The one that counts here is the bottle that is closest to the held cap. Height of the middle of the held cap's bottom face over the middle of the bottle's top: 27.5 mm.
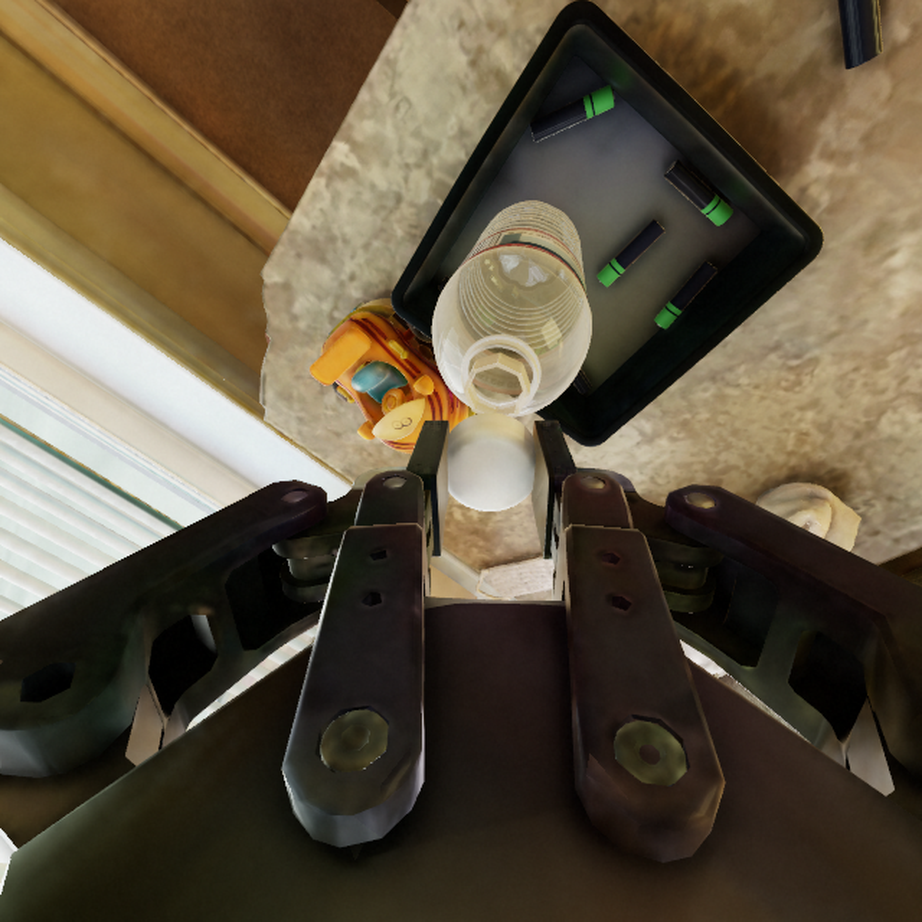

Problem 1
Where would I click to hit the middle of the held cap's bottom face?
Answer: [489, 454]
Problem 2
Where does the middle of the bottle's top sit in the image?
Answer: [495, 393]
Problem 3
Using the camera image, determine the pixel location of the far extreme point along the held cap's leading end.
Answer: [481, 491]
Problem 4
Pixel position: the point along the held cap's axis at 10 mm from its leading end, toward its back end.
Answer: [490, 473]
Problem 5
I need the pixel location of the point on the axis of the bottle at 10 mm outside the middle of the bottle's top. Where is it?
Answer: [492, 408]
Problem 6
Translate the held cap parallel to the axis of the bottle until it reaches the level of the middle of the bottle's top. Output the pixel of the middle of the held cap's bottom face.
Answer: [499, 407]
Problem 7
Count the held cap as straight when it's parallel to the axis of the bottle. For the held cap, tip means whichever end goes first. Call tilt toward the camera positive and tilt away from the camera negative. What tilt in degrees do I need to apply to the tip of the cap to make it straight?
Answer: +5°
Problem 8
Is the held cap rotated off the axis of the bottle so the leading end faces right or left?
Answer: Left
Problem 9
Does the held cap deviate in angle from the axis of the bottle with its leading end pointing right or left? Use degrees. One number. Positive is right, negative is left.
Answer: -7
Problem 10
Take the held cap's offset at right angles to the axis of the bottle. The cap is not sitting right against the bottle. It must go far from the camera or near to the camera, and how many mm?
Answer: Near to the camera, by 5 mm.
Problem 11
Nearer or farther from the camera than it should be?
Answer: farther
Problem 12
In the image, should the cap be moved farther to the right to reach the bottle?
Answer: No
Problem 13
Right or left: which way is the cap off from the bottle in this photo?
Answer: It's off to the right.
